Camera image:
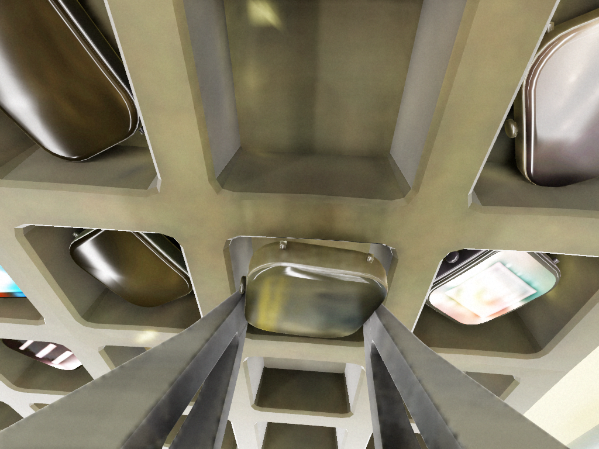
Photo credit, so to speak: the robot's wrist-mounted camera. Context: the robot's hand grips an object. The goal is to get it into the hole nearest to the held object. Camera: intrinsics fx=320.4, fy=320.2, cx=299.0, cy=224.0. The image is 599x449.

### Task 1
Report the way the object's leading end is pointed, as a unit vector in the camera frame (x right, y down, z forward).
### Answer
[0.06, -0.79, 0.61]
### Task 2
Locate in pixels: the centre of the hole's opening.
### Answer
x=307, y=299
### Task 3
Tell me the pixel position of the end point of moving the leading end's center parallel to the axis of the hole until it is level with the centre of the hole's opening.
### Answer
x=310, y=261
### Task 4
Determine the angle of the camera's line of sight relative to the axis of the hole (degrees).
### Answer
52°
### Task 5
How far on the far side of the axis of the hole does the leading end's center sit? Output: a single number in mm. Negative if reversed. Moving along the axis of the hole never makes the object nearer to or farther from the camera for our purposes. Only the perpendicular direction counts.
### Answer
-21.9
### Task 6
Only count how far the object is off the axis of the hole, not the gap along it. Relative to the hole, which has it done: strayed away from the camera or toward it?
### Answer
toward
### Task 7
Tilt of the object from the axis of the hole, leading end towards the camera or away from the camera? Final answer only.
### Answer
towards
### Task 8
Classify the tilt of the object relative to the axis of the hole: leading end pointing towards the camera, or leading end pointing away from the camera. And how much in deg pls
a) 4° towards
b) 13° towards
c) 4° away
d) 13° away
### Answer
b
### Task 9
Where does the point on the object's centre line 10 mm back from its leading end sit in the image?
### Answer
x=308, y=305
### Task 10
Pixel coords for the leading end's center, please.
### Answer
x=310, y=277
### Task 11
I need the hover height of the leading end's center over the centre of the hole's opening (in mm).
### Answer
7.9 mm
